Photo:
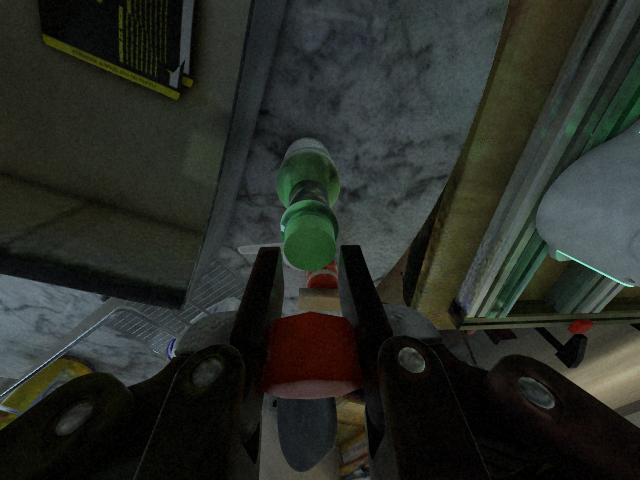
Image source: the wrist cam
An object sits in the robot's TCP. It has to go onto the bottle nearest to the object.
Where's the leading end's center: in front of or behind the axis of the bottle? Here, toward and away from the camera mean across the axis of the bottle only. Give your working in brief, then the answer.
Leading end at (311, 332), bottle at (309, 250)
Gap along the axis ≈ 37.8 mm
Pushed straight on, it lands at (309, 253)
Its miss has a component of 3.1 px away from the viewer
Scale that way ≈ 1.97 px/mm
Offset = 3.1 / 1.97 = 1.6 mm
Answer: Behind
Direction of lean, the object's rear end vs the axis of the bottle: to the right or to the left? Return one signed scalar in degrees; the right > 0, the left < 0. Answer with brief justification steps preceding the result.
Leading end at (311, 332)
10 mm back along its center line: (312, 373)
If it were straight, that would be at (312, 369)
The difference has a component of 0.5 px to the left
At about 4.18 px/mm, that's 0.5 / 4.18 = 0.1 mm
Its rear end leans asin(0.1 / 10) = 1° that way, so its leading end points to the right
Answer: -1
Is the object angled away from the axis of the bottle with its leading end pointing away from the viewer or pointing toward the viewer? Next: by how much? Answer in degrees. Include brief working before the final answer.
If it were straight, the object would be seen about 54° from end-on
It's seen about 69° from end-on
Its rear end leans 69 - 54 = 15° away from the viewer, so its leading end points toward the viewer
Answer: Toward, 15°
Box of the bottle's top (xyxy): [283, 227, 336, 271]
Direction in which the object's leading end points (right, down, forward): [-0.04, -0.72, 0.69]
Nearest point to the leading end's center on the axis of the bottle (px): (312, 328)
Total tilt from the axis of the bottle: 15°
